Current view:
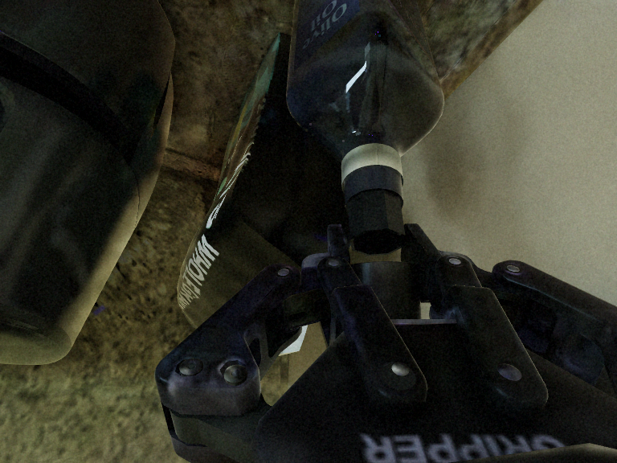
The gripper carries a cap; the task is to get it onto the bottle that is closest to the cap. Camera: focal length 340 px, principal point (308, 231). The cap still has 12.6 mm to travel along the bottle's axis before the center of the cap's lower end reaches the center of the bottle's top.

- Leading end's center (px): (380, 266)
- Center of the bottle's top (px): (377, 243)
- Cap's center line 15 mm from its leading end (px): (381, 301)
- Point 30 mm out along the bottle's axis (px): (383, 305)
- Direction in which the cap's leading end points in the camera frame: [0.00, -0.97, 0.25]
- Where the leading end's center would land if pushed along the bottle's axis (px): (377, 242)
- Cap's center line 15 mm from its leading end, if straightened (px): (383, 299)
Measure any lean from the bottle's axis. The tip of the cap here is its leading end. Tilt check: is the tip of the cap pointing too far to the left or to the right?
right
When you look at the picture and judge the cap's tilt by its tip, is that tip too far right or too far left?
The tip is too far right.
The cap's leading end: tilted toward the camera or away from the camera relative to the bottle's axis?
Toward
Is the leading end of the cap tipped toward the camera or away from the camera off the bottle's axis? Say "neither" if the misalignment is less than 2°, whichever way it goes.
Toward
